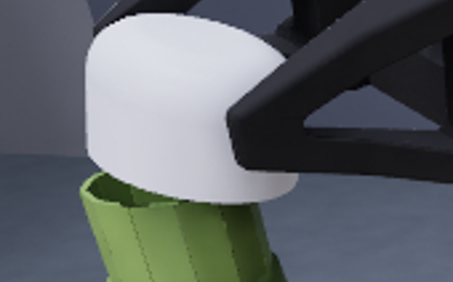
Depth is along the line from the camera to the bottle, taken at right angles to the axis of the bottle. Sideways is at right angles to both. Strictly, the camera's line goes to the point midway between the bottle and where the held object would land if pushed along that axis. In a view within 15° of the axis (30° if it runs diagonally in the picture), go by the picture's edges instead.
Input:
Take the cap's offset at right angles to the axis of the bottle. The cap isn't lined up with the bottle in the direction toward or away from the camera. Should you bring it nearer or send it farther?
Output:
Farther
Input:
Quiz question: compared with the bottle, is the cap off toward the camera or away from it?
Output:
Toward it
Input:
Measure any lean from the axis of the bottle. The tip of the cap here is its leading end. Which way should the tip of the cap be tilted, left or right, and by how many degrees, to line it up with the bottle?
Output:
Right, 15 degrees
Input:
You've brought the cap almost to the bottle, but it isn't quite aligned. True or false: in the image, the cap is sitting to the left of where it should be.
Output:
False
